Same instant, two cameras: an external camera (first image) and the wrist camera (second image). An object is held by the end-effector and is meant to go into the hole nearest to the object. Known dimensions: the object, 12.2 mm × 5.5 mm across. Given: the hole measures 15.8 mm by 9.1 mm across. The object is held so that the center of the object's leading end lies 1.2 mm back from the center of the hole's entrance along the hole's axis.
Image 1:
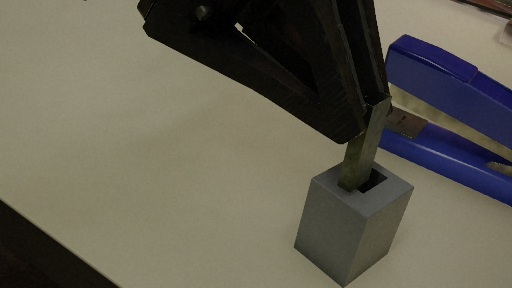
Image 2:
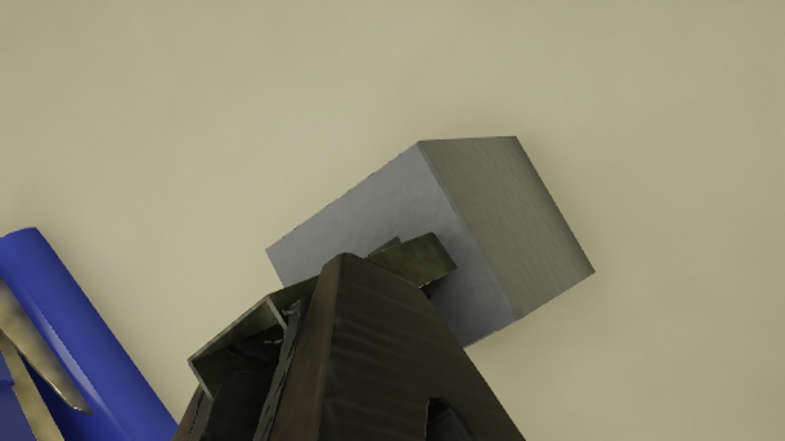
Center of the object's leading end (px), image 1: [353, 182]
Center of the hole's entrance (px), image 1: [366, 179]
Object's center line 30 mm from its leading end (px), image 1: [372, 109]
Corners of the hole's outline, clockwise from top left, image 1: [343, 180], [368, 165], [388, 178], [363, 193]
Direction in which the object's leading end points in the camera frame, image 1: [-0.12, 0.84, 0.54]
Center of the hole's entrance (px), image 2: [369, 293]
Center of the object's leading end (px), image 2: [410, 274]
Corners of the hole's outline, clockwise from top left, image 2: [312, 290], [397, 235], [431, 297], [343, 349]
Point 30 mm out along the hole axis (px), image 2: [216, 350]
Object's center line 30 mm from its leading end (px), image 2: [267, 341]
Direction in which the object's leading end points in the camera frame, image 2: [0.47, -0.15, 0.87]
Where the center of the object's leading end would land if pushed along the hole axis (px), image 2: [414, 273]
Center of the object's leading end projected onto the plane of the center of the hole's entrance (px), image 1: [352, 185]

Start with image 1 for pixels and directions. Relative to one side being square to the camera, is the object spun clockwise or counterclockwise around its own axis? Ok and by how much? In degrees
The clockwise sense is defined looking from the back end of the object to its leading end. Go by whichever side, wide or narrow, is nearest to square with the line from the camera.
Clockwise, 24 degrees

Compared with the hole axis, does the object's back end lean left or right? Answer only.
Left

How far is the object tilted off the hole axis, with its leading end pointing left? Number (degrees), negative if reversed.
-2

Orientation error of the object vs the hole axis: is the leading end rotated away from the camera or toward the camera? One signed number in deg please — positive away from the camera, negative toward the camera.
-1

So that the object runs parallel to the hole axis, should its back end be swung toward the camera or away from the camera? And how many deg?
Toward, 1 degree

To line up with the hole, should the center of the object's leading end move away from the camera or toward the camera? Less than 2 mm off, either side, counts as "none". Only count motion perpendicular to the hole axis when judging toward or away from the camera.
Away

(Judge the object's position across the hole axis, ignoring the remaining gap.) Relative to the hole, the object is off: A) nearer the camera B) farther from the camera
A

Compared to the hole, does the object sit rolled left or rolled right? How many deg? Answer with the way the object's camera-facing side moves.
Right, 4 degrees

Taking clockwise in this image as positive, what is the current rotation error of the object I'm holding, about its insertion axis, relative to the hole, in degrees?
-4°
